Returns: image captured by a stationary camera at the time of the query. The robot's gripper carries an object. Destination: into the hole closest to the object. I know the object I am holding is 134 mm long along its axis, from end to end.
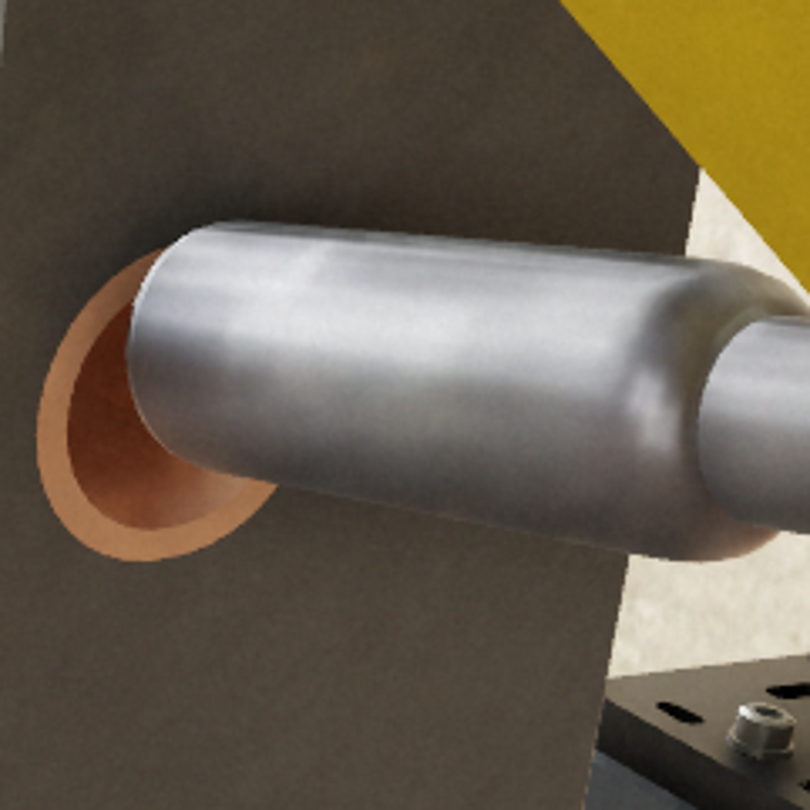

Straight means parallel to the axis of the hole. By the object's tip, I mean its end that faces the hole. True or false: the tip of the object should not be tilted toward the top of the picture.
False
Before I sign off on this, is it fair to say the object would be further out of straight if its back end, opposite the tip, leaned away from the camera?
No
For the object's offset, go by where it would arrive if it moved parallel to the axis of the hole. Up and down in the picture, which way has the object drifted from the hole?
Up
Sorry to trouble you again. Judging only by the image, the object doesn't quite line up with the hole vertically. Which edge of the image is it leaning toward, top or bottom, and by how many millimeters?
Top, 4 mm
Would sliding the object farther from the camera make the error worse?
No
